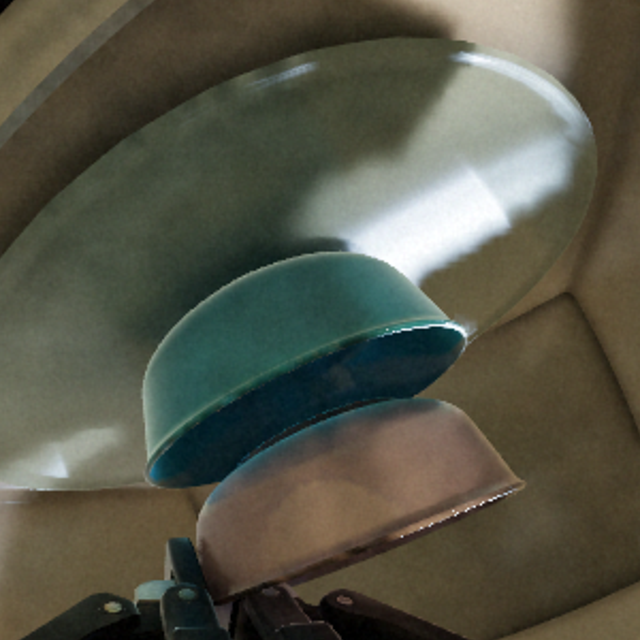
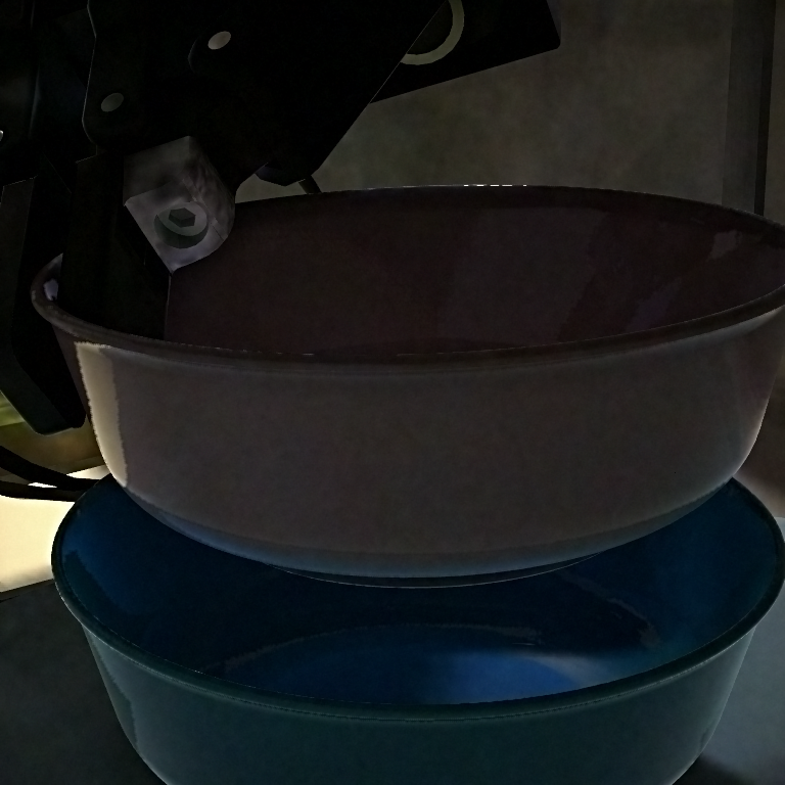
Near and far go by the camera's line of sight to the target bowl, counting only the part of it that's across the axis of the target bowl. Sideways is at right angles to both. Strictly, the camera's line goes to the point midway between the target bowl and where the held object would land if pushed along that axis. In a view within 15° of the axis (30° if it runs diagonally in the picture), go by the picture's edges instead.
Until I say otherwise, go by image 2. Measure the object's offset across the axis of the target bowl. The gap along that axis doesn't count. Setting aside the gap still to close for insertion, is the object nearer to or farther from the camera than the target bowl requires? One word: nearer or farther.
nearer
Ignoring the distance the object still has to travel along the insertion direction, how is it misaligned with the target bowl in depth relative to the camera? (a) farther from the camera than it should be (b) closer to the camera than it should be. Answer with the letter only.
b
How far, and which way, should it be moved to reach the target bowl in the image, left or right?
2 mm left
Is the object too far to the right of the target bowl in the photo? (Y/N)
Y
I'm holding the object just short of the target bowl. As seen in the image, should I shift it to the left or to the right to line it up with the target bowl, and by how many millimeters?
To the left, 2 mm
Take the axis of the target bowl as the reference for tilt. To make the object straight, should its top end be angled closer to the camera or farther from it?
It should be angled closer to the camera.
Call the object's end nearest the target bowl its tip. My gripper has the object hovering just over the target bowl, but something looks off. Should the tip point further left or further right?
Further left.
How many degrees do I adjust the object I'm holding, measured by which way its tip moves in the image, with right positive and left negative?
-2°
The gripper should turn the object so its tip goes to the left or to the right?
So the tip goes to the left.
